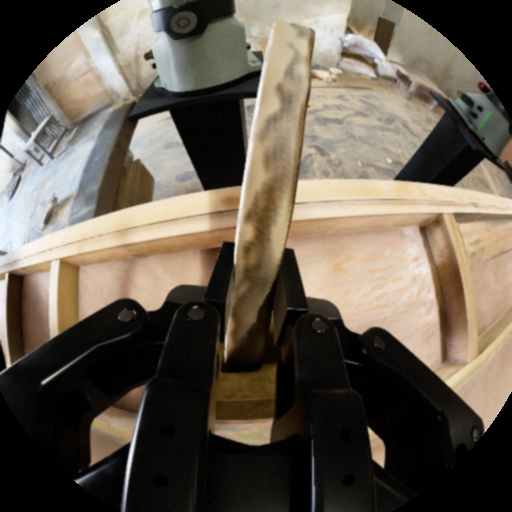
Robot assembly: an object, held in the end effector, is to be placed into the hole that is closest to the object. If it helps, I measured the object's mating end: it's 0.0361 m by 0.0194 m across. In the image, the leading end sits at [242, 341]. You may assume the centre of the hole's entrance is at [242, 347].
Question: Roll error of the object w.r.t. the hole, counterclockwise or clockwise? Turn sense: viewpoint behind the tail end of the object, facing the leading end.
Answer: counterclockwise
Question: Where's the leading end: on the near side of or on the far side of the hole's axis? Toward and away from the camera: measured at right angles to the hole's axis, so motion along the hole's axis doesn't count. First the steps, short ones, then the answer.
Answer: Leading end at [242, 341], hole at [242, 347]
Gap along the axis ≈ 3.2 mm
Pushed straight in, it lands at [243, 346]
Its miss has a component of 1.9 px to the far side
Scale that way ≈ 1.11 px/mm
Offset = 1.9 / 1.11 = 1.7 mm
So: far side
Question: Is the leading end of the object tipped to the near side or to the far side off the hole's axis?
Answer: far side
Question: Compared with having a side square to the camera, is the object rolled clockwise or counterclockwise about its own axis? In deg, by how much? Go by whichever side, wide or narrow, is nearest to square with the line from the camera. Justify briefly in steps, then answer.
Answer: Across its leading end, its midline runs from [224, 340] to [259, 342]
Square to the camera, that would run from [225, 339] to [259, 344]
So it's rolled about 7° counterclockwise
So: counterclockwise, 7°
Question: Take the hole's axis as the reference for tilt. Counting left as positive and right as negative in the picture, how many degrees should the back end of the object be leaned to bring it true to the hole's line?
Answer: 15°
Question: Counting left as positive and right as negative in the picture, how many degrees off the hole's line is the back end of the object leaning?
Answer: -15°
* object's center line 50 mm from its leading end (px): [254, 258]
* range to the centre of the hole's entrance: 11.7 cm
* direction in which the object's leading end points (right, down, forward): [-0.14, 0.94, 0.30]
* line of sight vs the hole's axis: 49°
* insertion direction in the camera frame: [0.12, 0.96, 0.26]
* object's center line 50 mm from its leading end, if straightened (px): [226, 257]
